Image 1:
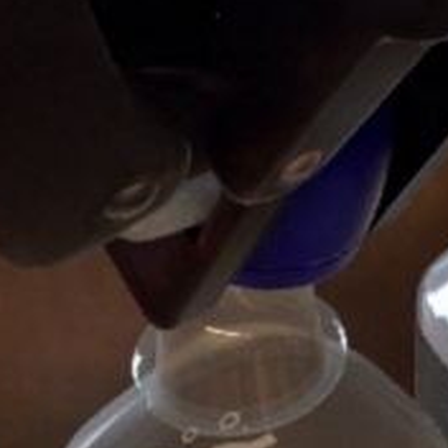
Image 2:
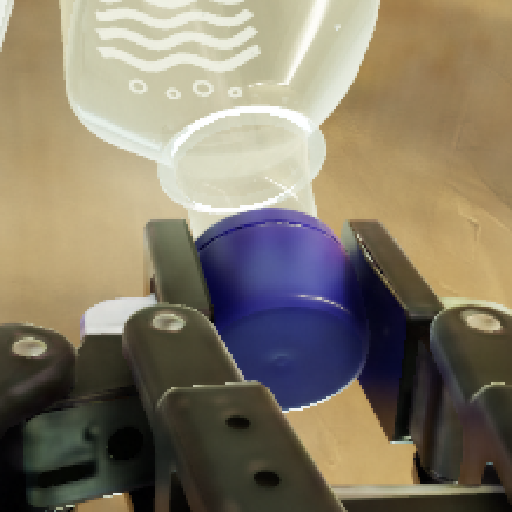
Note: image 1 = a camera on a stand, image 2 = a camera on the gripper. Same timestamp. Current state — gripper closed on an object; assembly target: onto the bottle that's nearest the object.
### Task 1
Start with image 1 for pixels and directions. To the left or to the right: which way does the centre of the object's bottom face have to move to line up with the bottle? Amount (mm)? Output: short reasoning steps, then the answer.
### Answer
Leading end at [261, 217], bottle at [230, 255]
Gap along the axis ≈ 8.7 mm
Pushed straight on, it lands at [266, 267]
Its miss has a component of 34.0 px to the right
Scale that way ≈ 6.99 px/mm
Offset = 34.0 / 6.99 = 4.9 mm
So: Left, 4.9 mm
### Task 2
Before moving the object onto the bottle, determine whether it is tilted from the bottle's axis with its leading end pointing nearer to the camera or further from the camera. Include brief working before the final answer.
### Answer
Leading end at [261, 217]
10 mm back along its center line: [271, 162]
If it were straight, that would be at [256, 155]
The difference has a component of 6.1 px nearer to the camera
At about 3.83 px/mm, that's 6.1 / 3.83 = 1.6 mm
Its tail end leans asin(1.6 / 10) = 9° that way, so its leading end points further from the camera
So: Further
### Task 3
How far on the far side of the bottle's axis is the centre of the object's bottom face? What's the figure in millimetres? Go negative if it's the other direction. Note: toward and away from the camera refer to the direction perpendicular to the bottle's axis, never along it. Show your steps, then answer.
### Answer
Image 1: leading end at [261, 217], bottle at [230, 255]
Image 2: leading end at [261, 265], bottle at [258, 242]
Let g be the gap along the axis, d the offset away from image 1's camera, and s the offset to the right in image 1
s ≈ 4.9 mm
In image 1 it looks 4.6 mm out along the axis: 0.8 g + 0.59 d - 0.01 s = 4.6
In image 2 it looks -0.3 mm across the axis (right is positive): -0.75 d - 0.66 s = -0.3
Solving: g = 8.7 mm, d = -3.9 mm
So: -3.9
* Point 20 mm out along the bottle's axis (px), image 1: [217, 136]
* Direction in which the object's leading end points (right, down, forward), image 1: [-0.23, 0.78, 0.58]
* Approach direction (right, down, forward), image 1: [-0.02, 0.86, 0.50]
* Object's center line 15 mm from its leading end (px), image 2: [274, 329]
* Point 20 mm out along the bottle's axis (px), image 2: [278, 338]
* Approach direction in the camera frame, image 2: [-0.07, -0.80, 0.59]
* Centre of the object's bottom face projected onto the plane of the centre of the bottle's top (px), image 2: [252, 224]
